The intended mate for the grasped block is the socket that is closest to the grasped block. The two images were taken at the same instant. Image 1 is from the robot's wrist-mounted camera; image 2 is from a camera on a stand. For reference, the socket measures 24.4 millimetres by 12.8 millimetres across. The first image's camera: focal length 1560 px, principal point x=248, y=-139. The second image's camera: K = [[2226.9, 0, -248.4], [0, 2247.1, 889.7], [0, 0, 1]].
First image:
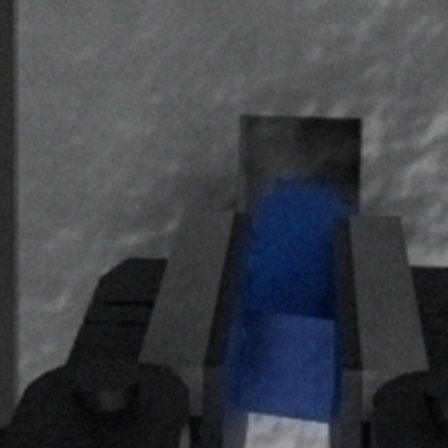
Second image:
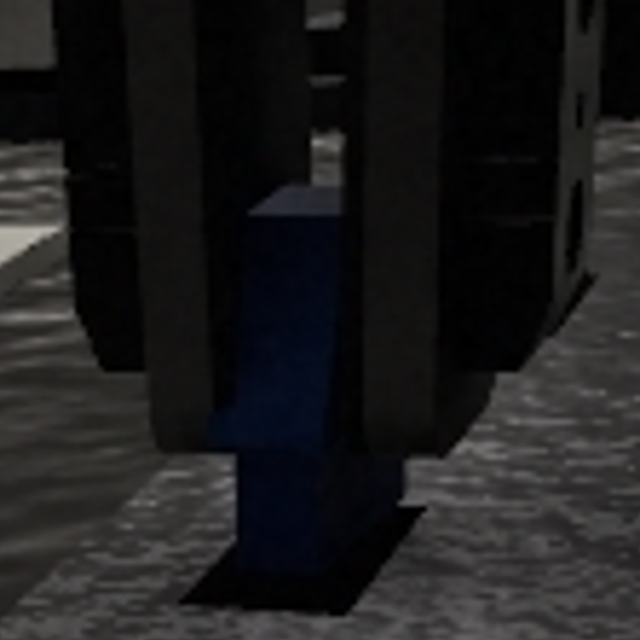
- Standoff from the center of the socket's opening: 0.6 mm
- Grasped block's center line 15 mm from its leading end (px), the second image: x=320, y=341
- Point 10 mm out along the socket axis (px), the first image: x=295, y=264

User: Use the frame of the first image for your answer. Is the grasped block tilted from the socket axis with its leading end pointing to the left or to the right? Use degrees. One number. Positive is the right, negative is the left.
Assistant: -1
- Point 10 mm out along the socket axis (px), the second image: x=305, y=428
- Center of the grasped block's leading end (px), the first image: x=294, y=264
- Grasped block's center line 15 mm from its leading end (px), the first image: x=290, y=320
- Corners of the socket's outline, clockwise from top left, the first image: x=239, y=114, x=362, y=118, x=357, y=342, x=236, y=338
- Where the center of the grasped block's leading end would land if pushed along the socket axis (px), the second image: x=324, y=539
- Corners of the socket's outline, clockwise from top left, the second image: x=271, y=500, x=428, y=507, x=346, y=617, x=175, y=605

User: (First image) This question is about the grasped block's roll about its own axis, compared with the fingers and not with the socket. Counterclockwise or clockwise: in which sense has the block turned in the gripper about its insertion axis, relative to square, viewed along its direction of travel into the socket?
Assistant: Clockwise

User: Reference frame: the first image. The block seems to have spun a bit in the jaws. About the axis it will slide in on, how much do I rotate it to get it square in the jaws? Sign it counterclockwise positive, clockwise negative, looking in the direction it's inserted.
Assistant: 7°

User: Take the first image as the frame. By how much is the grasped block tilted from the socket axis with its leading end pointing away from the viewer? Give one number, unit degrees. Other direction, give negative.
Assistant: +1

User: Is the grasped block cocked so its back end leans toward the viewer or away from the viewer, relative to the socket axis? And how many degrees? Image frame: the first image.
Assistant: Toward, 1 degree

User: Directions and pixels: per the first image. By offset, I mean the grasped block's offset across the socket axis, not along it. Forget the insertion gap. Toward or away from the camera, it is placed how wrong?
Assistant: Too far away from the camera

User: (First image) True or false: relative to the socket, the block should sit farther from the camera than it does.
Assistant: False
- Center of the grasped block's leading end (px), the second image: x=324, y=531
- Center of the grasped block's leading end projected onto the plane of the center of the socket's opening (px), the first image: x=294, y=262
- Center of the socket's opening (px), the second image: x=306, y=554
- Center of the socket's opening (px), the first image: x=298, y=229

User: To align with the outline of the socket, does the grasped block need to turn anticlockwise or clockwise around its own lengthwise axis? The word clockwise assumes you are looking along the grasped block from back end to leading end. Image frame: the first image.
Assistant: Anticlockwise

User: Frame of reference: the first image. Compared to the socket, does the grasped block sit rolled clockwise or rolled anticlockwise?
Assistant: Clockwise

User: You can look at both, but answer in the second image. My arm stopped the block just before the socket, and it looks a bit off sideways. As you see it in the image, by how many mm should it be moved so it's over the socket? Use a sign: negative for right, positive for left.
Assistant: +1.4 mm
